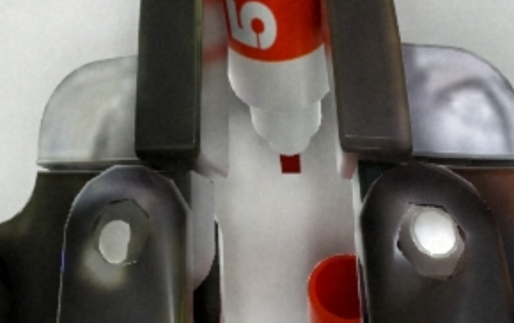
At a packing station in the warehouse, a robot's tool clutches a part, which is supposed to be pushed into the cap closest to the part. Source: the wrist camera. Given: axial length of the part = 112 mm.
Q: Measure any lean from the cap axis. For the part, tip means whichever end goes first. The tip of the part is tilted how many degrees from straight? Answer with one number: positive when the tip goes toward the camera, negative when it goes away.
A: -10°

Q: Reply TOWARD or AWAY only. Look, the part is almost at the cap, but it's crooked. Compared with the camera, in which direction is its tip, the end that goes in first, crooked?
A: AWAY

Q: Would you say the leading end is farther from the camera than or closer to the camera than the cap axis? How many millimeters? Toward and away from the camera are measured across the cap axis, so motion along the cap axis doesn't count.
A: farther, 2.2 mm

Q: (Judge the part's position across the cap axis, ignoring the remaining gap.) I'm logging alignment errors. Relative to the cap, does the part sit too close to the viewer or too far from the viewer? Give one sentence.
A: It sits too far from the viewer.

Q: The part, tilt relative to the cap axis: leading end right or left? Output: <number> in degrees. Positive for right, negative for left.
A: -2

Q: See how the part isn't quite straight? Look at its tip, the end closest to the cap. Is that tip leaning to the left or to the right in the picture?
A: Left

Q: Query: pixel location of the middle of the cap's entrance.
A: x=349, y=287

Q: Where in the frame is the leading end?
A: x=291, y=166

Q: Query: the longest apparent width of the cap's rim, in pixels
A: 70 px

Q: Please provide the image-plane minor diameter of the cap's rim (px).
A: 59 px

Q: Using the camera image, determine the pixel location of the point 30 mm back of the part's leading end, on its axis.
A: x=276, y=30

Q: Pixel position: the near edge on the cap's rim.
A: x=354, y=319

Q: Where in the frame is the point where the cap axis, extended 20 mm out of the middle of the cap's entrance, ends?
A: x=337, y=199

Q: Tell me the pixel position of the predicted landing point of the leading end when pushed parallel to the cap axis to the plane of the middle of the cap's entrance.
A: x=308, y=279

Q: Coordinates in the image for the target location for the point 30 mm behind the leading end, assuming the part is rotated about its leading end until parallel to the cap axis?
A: x=267, y=11
